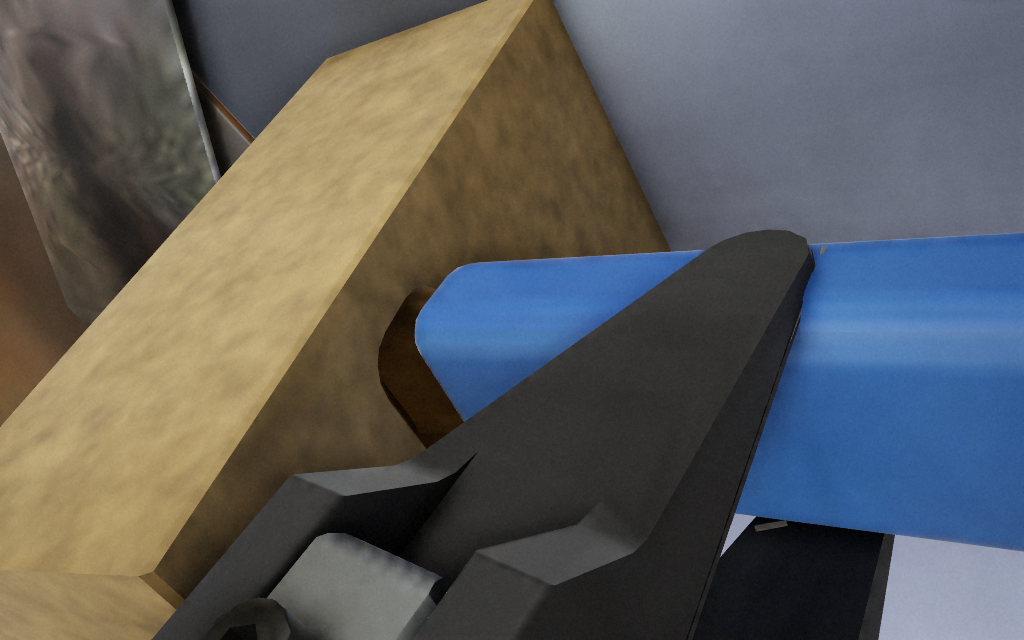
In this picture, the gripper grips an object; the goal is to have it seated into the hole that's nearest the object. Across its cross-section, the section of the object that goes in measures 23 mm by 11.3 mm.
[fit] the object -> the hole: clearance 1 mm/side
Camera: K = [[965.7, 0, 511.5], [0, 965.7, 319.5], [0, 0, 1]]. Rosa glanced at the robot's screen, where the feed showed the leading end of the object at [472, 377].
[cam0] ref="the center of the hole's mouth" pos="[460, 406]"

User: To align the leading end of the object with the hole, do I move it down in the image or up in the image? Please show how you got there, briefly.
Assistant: Leading end at [472, 377], hole at [460, 406]
Gap along the axis ≈ 1.6 mm
Pushed straight in, it lands at [459, 378]
Its miss has a component of 28.4 px up in the image
Scale that way ≈ 10.25 px/mm
Offset = 28.4 / 10.25 = 2.8 mm
Answer: down
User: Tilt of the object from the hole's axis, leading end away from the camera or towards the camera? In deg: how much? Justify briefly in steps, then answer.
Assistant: If it were straight, the object would be seen about 54° from end-on
It's seen about 49° from end-on
Its tail end leans 54 - 49 = 5° towards the camera, so its leading end points away from the camera
Answer: away, 5 degrees
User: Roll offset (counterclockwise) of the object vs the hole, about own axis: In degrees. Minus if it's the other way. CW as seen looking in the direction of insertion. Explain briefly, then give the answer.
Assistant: Across its leading end, its midline runs from [447, 413] to [495, 342]
Matched to the hole, that would run from [447, 414] to [495, 342]
So it's rolled about 2° clockwise
Answer: -2
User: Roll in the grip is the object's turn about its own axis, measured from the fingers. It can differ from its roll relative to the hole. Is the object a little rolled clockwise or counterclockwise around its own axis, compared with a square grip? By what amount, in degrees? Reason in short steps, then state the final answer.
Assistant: Across its leading end, its midline runs from [447, 413] to [495, 342]
Square in the fingers, that would run from [448, 415] to [494, 341]
So it's rolled about 3° clockwise
Answer: clockwise, 3 degrees
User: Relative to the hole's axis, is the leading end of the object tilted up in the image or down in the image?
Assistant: up
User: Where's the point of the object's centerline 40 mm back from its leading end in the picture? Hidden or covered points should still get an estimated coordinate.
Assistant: [895, 396]
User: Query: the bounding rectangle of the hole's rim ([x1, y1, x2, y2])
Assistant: [378, 287, 528, 521]
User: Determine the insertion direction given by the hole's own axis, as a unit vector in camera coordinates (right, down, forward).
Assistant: [-0.83, 0.12, 0.54]
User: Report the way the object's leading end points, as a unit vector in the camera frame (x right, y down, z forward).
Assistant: [-0.78, 0.00, 0.63]
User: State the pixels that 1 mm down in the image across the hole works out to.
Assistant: 10.3
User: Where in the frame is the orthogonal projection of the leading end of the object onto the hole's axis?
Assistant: [474, 405]
